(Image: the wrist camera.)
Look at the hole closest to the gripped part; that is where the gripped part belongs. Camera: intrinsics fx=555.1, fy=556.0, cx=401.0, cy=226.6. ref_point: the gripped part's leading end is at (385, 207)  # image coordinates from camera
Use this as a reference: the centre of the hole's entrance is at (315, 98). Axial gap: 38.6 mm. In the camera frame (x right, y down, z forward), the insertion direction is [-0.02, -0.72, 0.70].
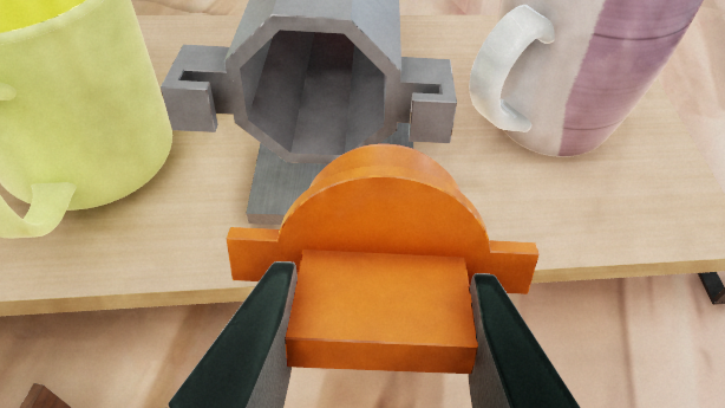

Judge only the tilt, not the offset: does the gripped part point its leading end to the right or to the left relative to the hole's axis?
Right

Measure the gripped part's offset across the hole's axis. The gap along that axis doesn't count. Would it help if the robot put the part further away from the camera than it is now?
No

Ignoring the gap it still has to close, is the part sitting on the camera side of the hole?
No

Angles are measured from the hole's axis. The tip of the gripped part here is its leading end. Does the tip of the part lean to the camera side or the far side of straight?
It leans to the far side, by 8°.

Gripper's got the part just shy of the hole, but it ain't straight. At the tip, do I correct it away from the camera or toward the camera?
Toward
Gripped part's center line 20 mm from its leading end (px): (383, 261)
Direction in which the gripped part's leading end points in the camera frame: [-0.01, -0.61, 0.79]
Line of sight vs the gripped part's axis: 35°
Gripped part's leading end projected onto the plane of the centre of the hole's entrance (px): (385, 116)
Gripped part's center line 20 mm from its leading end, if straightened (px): (384, 271)
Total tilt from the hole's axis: 8°
